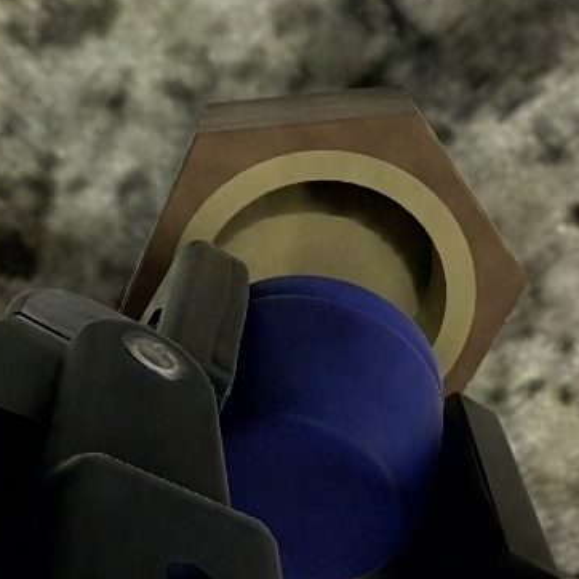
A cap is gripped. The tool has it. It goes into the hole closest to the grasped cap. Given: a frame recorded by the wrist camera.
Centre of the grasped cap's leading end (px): (317, 371)
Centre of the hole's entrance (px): (321, 301)
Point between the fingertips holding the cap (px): (301, 394)
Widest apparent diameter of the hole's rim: 250 px
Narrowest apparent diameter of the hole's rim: 230 px
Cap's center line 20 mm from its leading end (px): (284, 491)
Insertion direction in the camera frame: [0.02, -0.39, 0.92]
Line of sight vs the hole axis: 23°
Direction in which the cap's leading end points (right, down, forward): [0.22, -0.59, 0.78]
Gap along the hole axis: 13 mm
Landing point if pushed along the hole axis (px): (314, 328)
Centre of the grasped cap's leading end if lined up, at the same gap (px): (324, 341)
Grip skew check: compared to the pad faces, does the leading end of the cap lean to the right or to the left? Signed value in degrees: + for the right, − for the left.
0
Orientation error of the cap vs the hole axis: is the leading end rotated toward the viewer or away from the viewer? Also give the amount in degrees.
Toward, 13°
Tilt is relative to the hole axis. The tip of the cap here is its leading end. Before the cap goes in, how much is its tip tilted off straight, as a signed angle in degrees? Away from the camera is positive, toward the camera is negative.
-13°
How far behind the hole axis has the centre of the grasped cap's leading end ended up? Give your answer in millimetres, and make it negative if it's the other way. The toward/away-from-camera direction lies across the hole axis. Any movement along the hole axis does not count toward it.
4
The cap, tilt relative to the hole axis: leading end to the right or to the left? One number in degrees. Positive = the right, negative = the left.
13
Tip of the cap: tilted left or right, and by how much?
Right by 13°
